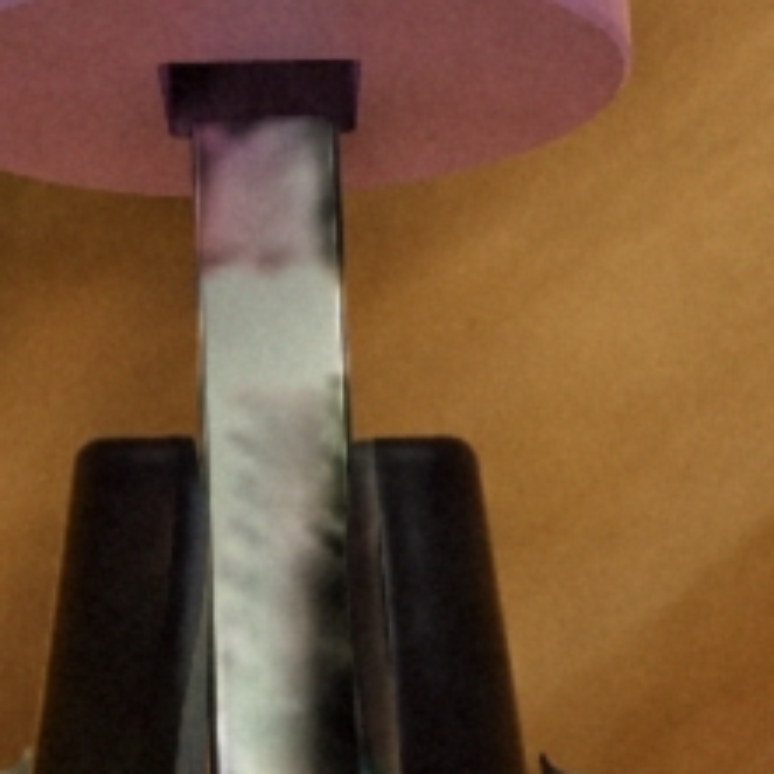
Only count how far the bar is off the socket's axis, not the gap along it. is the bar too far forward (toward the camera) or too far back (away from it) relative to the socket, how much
too far back, 5.9 mm
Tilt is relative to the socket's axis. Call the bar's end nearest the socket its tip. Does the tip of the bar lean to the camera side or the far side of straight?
It leans to the far side, by 2°.
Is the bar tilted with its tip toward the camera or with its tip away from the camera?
It's tilted 2° with its tip away from the camera.
